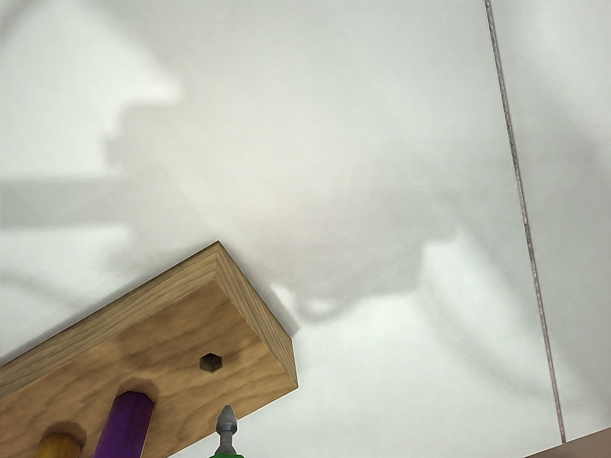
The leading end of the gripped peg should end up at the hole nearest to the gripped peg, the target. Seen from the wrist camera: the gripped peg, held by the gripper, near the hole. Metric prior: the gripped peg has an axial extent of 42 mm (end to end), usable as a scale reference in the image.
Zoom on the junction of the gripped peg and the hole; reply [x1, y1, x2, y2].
[130, 218, 370, 458]
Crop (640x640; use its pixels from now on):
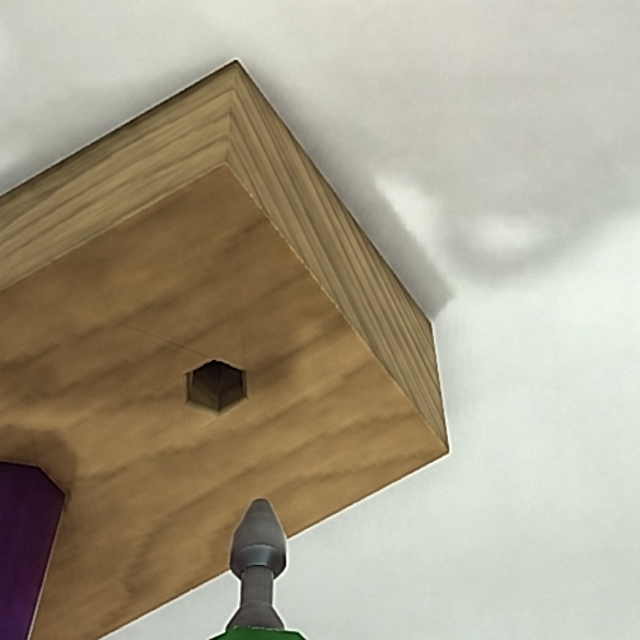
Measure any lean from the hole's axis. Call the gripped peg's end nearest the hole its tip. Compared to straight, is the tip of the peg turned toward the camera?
Yes
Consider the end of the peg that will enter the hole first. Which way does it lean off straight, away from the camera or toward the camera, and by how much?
Toward the camera, 6°
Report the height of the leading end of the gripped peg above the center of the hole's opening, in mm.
26.1
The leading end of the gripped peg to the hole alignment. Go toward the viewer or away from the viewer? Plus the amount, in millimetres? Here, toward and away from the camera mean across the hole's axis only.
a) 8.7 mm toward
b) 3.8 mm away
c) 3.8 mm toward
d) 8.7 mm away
d
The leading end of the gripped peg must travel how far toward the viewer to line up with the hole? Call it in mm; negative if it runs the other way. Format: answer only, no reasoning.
-8.7
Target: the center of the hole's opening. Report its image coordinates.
[215, 387]
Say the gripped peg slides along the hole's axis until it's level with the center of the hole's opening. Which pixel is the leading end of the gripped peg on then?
[268, 320]
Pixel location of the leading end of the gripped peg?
[260, 503]
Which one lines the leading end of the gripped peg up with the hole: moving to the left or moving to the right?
left
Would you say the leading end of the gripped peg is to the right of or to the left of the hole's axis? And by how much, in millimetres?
4.9 mm right
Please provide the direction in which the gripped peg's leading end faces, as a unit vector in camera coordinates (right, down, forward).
[-0.10, -0.50, 0.86]
